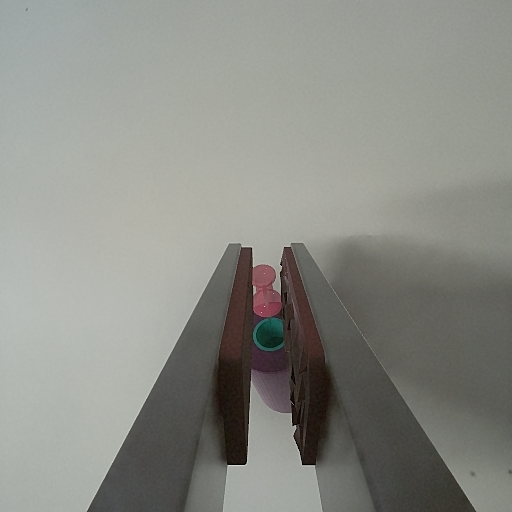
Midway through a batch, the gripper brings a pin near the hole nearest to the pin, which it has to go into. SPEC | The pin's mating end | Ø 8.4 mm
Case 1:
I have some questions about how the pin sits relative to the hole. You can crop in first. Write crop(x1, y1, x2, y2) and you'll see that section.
crop(210, 270, 330, 390)
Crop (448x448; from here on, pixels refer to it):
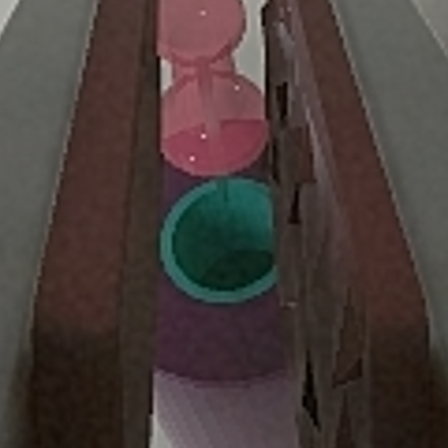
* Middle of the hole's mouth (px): x=227, y=237
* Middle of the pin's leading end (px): x=225, y=202
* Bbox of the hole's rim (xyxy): [171, 187, 285, 291]
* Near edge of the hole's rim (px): x=244, y=288
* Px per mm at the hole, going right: 12.1
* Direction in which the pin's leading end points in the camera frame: [0.13, 0.72, 0.69]
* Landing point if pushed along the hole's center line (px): x=228, y=210

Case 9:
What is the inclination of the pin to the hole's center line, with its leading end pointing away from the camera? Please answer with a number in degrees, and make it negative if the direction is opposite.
1.2

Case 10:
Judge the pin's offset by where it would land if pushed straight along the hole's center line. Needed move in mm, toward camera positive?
2.4 mm

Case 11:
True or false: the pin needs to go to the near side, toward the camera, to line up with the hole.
True

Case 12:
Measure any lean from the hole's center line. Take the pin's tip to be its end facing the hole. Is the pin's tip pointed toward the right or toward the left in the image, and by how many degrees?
Toward the left, 4.7°
